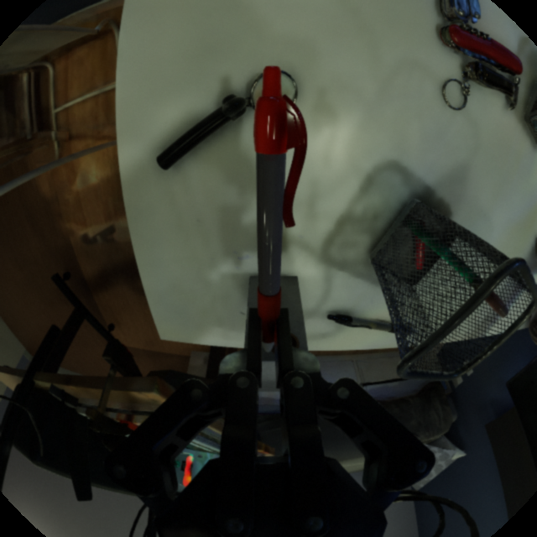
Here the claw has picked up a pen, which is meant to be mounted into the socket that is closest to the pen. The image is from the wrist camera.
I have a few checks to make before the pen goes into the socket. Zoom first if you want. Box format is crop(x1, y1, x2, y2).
crop(210, 300, 310, 400)
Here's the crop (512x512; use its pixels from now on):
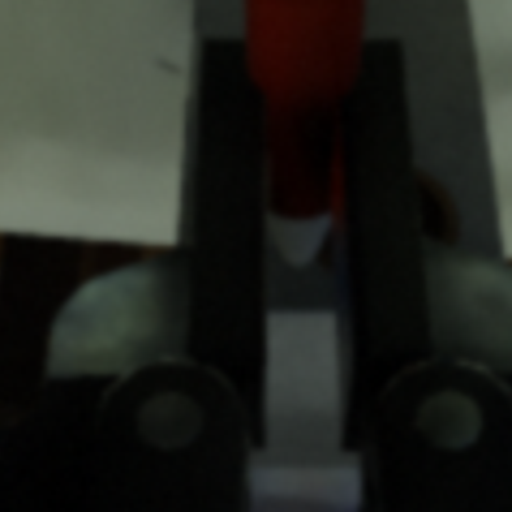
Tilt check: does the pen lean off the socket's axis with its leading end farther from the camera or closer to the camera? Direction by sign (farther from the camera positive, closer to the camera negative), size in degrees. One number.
+2
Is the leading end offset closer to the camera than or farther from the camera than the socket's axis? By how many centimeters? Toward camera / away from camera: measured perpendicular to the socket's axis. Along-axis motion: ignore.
closer, 0.87 cm
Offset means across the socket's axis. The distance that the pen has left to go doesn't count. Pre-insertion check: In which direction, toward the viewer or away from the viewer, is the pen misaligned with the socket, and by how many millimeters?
Toward the viewer, 8.7 mm
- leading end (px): (298, 252)
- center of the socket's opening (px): (380, 222)
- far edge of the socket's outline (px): (382, 170)
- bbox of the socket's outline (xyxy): [315, 170, 445, 277]
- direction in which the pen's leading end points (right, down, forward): [-0.01, 0.76, 0.64]
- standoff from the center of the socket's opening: 0.50 cm
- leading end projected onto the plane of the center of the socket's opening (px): (297, 273)
